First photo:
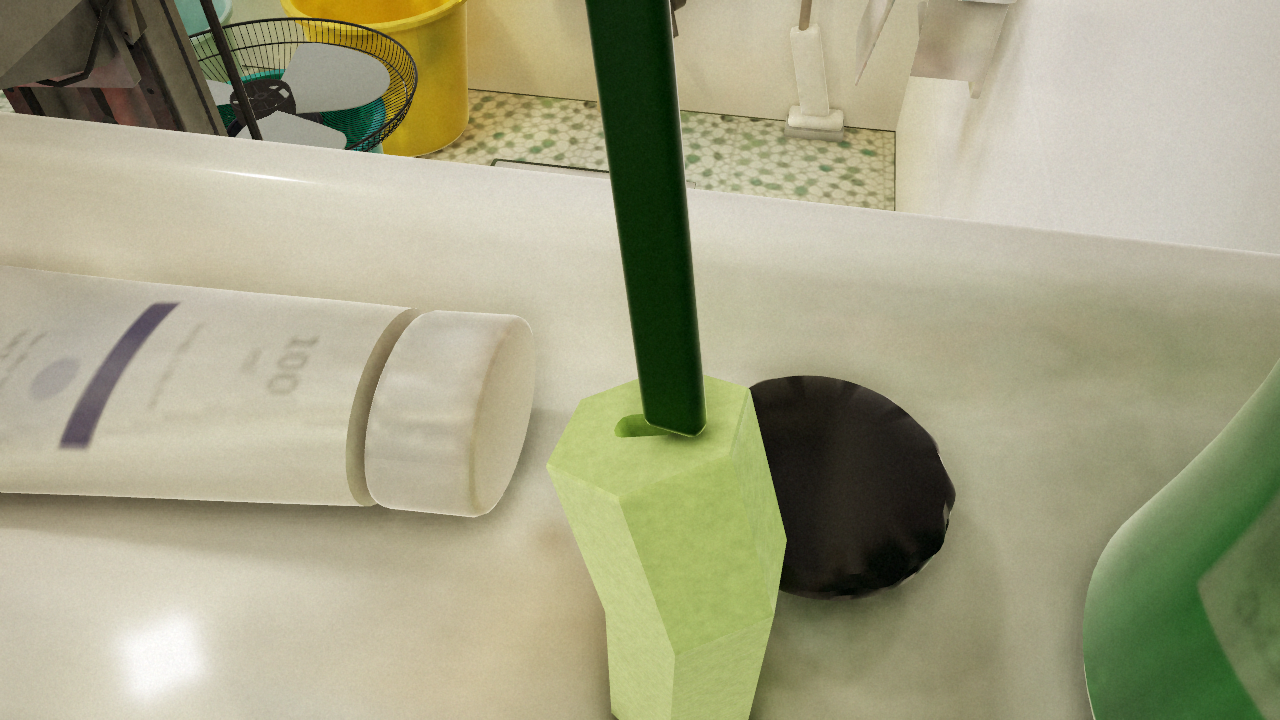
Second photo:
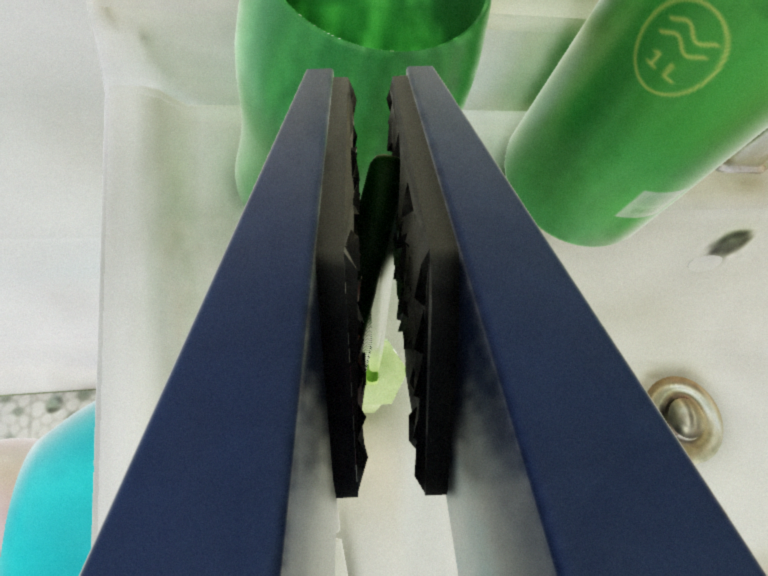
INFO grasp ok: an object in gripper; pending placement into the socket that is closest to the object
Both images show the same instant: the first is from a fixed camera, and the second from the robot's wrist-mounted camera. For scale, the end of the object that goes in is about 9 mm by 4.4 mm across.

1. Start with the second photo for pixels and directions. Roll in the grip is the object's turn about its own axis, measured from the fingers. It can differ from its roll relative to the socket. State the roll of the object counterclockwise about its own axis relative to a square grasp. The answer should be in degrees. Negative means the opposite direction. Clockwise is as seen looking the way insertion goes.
-16
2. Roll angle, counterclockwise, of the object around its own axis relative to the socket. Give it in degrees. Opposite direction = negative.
-17
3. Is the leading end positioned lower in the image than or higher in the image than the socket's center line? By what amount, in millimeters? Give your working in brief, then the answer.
Leading end at (375, 361), socket at (371, 373)
Gap along the axis ≈ 0.9 mm
Pushed straight in, it lands at (375, 361)
Its miss has a component of 11.7 px toward the top of the picture
Scale that way ≈ 2.33 px/mm
Offset = 11.7 / 2.33 = 5.0 mm
Answer: higher, 5.0 mm
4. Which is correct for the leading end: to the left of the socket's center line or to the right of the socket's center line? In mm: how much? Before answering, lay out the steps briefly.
Leading end at (375, 361), socket at (371, 373)
Gap along the axis ≈ 0.9 mm
Pushed straight in, it lands at (375, 361)
Its miss has a component of 3.8 px right
Scale that way ≈ 2.31 px/mm
Offset = 3.8 / 2.31 = 1.6 mm
Answer: right, 1.6 mm
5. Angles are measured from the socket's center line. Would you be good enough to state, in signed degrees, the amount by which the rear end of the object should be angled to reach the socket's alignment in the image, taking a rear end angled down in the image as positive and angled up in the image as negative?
+9°
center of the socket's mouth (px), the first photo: (648, 424)
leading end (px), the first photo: (676, 426)
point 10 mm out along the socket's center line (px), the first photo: (629, 366)
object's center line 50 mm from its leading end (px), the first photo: (633, 59)
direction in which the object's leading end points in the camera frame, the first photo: [0.11, 0.83, 0.55]
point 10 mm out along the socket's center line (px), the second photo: (371, 375)
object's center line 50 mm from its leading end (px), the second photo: (376, 348)
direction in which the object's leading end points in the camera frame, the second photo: [-0.02, 0.21, 0.98]
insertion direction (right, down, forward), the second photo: [-0.01, 0.05, 1.00]
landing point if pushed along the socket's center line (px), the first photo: (677, 430)
